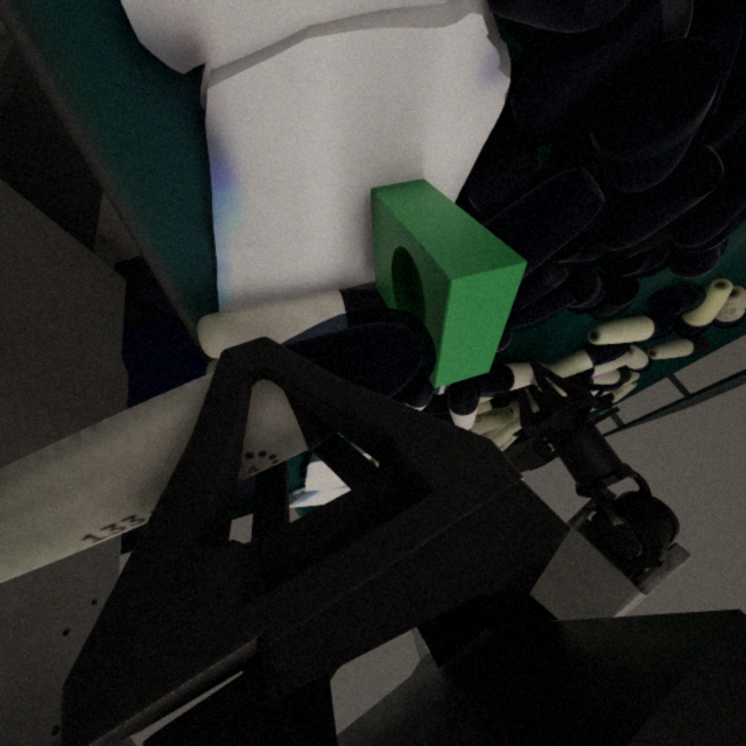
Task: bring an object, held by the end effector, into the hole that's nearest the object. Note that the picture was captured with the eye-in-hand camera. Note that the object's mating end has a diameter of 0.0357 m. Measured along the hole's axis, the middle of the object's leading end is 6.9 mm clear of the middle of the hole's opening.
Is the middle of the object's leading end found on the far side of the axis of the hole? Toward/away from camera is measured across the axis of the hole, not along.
No

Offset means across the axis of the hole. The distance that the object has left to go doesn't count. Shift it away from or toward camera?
Away

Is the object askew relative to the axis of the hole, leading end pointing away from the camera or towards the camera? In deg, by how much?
Away, 11 deg

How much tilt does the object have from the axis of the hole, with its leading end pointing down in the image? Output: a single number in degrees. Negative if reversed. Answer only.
-7

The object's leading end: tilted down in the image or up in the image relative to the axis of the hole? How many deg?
Up, 7 deg

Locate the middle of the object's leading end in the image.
(418, 342)

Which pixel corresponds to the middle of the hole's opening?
(406, 293)

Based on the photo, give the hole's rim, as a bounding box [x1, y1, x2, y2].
[391, 246, 425, 336]

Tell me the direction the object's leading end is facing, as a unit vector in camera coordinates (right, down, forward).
[0.86, -0.39, 0.32]

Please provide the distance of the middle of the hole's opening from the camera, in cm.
14.9 cm

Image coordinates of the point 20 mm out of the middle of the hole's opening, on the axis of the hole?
(365, 303)

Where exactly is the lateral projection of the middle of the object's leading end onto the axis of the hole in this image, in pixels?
(392, 296)

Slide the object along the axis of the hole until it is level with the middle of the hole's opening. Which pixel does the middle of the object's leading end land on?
(434, 337)

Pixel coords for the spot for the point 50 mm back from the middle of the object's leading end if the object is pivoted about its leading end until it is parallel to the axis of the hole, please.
(294, 375)
